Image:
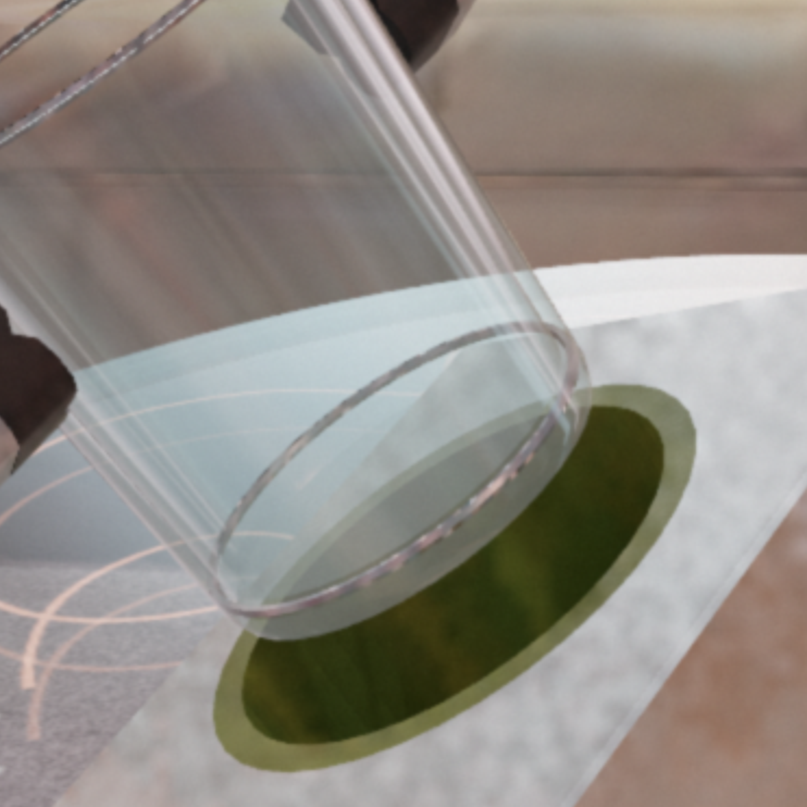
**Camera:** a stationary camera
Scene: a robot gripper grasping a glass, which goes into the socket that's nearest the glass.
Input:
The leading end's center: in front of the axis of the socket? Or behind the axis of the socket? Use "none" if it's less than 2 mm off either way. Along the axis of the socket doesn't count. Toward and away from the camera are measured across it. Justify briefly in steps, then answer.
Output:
Leading end at (410, 491), socket at (447, 565)
Gap along the axis ≈ 9.0 mm
Pushed straight in, it lands at (448, 544)
Its miss has a component of 17.1 px away from the viewer
Scale that way ≈ 3.15 px/mm
Offset = 17.1 / 3.15 = 5.4 mm
Final answer: behind
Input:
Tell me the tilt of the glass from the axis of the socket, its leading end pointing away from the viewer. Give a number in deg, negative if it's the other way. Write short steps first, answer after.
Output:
Leading end at (410, 491)
50 mm back along its center line: (178, 176)
If it were straight, that would be at (179, 174)
The difference has a component of 0.7 px toward the viewer
At about 1.74 px/mm, that's 0.7 / 1.74 = 0.4 mm
Its rear end leans asin(0.4 / 50) = 0° that way
Final answer: 0
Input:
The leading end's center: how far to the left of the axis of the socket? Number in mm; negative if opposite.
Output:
-1.7
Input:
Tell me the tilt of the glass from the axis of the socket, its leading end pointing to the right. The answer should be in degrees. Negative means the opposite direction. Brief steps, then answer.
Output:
Leading end at (410, 491)
50 mm back along its center line: (178, 176)
If it were straight, that would be at (179, 174)
The difference has a component of 2.6 px to the left
At about 8.45 px/mm, that's 2.6 / 8.45 = 0.3 mm
Its rear end leans asin(0.3 / 50) = 0° that way
Final answer: 0
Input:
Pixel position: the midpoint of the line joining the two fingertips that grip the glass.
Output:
(252, 240)
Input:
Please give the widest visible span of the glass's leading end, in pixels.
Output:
435
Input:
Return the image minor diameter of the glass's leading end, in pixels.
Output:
165
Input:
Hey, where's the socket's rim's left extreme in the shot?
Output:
(245, 713)
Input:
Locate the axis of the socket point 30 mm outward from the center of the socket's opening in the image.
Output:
(314, 382)
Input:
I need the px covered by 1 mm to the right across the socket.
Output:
7.9
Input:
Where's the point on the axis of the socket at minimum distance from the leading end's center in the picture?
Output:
(408, 512)
